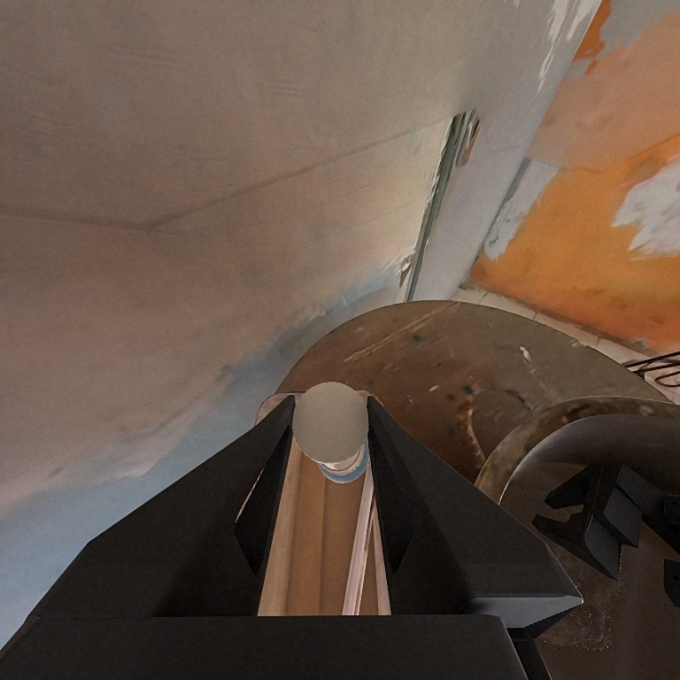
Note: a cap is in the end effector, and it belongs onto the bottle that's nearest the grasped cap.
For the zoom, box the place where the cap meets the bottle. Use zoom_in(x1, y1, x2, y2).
zoom_in(260, 350, 400, 490)
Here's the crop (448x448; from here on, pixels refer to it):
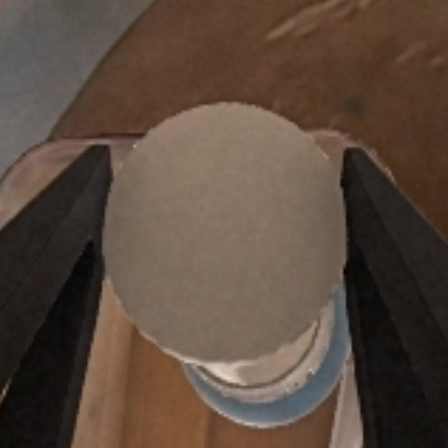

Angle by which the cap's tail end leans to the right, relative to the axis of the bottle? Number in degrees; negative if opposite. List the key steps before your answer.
Leading end at (226,236)
10 mm back along its center line: (225,223)
If it were straight, that would be at (218,224)
The difference has a component of 7.5 px to the right
At about 5.87 px/mm, that's 7.5 / 5.87 = 1.3 mm
Its tail end leans asin(1.3 / 10) = 7° that way, so its leading end points to the left
So: 7

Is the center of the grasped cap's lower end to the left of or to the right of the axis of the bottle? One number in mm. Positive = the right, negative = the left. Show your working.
Leading end at (226,236), bottle at (248,301)
Gap along the axis ≈ 37.3 mm
Pushed straight on, it lands at (247,268)
Its miss has a component of 0.6 px to the left
Scale that way ≈ 4.37 px/mm
Offset = 0.6 / 4.37 = 0.1 mm
So: -0.1

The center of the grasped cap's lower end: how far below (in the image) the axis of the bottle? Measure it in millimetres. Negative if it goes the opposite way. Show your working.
Leading end at (226,236), bottle at (248,301)
Gap along the axis ≈ 37.3 mm
Pushed straight on, it lands at (247,268)
Its miss has a component of 32.4 px toward the top of the picture
Scale that way ≈ 4.87 px/mm
Offset = 32.4 / 4.87 = 6.7 mm
So: -6.7
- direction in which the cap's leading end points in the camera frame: [-0.03, 0.57, 0.82]
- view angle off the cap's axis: 12°
